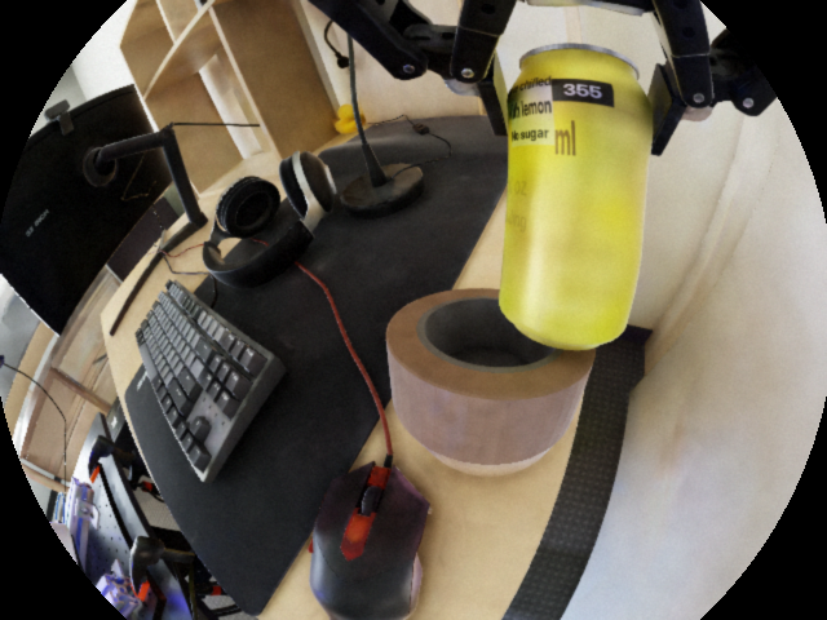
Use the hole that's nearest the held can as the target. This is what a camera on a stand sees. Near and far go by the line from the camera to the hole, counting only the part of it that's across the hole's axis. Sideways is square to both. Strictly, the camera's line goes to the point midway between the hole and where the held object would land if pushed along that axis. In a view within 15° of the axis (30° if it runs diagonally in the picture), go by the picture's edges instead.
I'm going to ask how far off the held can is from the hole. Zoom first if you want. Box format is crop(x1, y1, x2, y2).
crop(290, 0, 760, 470)
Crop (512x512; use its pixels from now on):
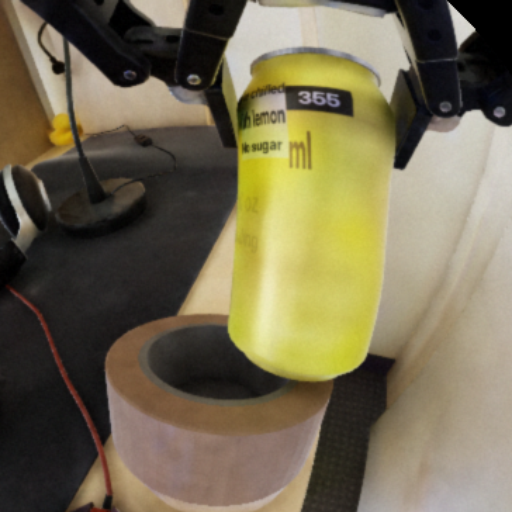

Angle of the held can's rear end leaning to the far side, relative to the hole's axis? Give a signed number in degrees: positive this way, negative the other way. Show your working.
If it were straight, the held can would be seen about 64° from end-on
It's seen about 65° from end-on
Its rear end leans 65 - 64 = 1° to the far side, so its leading end points to the near side
Answer: 1

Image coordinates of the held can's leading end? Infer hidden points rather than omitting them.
(294, 352)

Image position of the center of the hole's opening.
(221, 355)

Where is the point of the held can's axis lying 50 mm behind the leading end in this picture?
(312, 243)

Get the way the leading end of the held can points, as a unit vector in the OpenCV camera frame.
[0.02, 0.90, 0.43]

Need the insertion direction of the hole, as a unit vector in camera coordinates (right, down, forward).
[0.04, 0.90, 0.43]

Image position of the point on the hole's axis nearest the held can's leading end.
(221, 350)

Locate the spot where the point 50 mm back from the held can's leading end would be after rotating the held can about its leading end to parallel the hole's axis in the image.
(309, 243)

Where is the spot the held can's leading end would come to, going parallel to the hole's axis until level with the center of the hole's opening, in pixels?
(293, 356)

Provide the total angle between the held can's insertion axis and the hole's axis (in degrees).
1°
